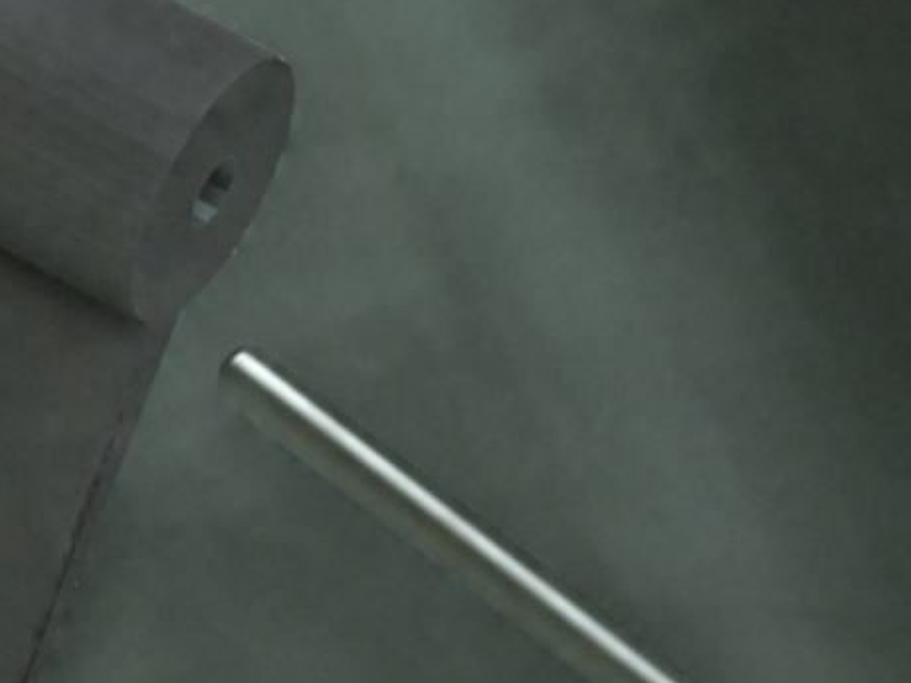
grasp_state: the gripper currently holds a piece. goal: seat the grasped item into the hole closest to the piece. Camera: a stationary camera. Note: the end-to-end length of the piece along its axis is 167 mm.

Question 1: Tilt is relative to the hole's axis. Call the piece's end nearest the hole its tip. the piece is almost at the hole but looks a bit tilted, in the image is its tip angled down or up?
its tip is angled up.

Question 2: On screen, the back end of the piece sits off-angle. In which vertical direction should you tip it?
Up

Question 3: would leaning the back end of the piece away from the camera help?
yes

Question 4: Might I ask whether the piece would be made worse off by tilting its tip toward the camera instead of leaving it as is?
No

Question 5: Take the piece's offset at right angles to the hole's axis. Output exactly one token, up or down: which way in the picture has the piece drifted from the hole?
down

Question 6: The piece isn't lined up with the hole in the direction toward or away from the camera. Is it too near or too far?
Too far
